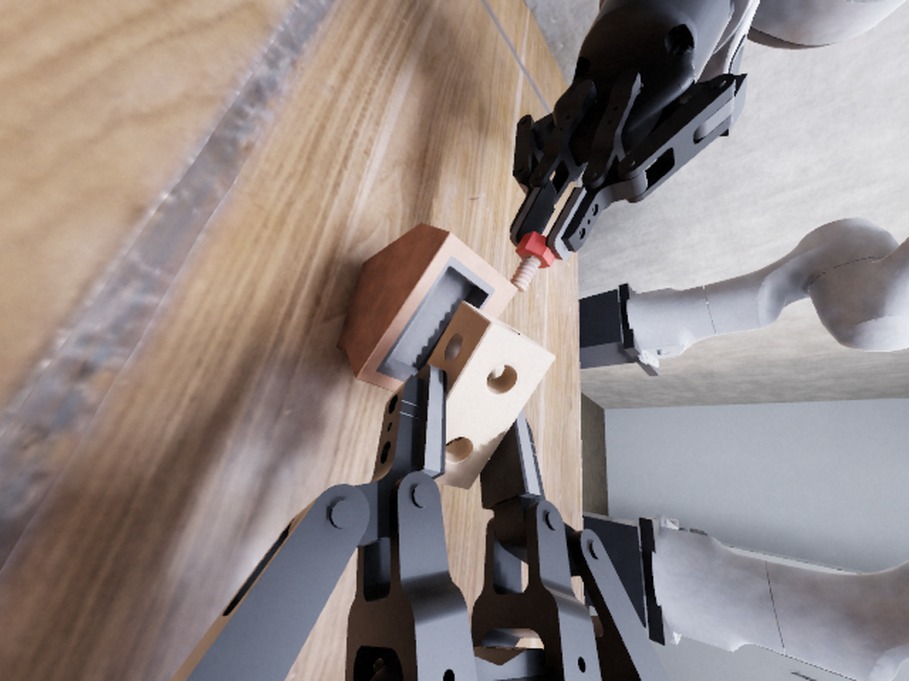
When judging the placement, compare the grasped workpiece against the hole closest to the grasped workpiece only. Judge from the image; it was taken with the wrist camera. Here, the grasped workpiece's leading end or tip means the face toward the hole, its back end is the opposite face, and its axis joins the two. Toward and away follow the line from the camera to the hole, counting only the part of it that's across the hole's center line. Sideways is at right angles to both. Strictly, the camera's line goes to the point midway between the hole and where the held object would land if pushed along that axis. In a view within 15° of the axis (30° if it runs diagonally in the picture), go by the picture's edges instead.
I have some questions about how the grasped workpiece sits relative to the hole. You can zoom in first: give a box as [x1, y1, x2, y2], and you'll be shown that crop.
[260, 210, 560, 510]
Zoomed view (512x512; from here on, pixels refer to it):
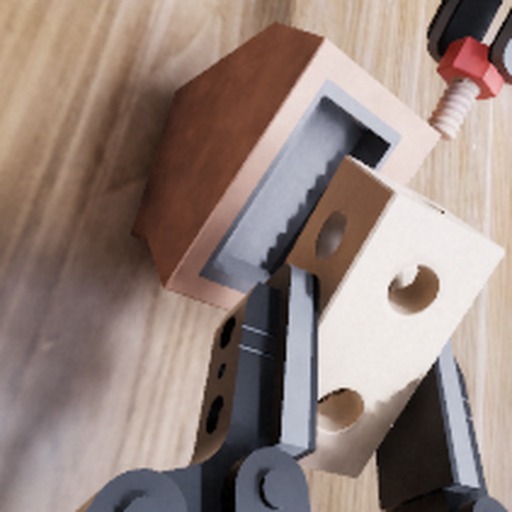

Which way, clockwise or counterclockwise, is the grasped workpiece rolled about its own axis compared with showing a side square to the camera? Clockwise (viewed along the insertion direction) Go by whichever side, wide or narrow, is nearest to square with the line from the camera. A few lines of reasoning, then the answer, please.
Across its leading end, its midline runs from (275, 382) to (394, 180)
Square to the camera, that would run from (229, 351) to (433, 221)
So it's rolled about 31° counterclockwise
=> Counterclockwise

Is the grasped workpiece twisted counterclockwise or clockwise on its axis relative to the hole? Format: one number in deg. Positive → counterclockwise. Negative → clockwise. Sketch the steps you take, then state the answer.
Across its leading end, its midline runs from (275, 382) to (394, 180)
Matched to the hole, that would run from (266, 378) to (403, 186)
So it's rolled about 5° counterclockwise
=> 5

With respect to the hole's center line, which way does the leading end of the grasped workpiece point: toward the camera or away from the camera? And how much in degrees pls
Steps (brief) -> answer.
Leading end at (332, 285)
20 mm back along its center line: (359, 327)
If it were straight, that would be at (371, 331)
The difference has a component of 10.4 px toward the camera
At about 3.08 px/mm, that's 10.4 / 3.08 = 3.4 mm
Its back end leans asin(3.4 / 20) = 10° that way, so its leading end points away from the camera
=> Away, 10 deg

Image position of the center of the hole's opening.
(303, 203)

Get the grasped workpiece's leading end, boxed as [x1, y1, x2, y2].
[224, 153, 439, 395]

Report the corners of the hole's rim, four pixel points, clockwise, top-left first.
(324, 93), (391, 144), (286, 297), (210, 266)

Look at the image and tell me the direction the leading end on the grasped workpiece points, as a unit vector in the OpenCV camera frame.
[-0.29, -0.35, 0.89]

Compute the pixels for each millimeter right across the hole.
3.2

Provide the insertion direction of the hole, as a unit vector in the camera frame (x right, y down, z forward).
[-0.43, -0.42, 0.80]

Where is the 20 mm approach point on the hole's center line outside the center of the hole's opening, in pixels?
(330, 231)

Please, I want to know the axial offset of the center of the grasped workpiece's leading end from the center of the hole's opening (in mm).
39.1 mm

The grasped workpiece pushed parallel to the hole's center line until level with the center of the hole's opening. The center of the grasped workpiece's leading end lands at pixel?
(279, 221)
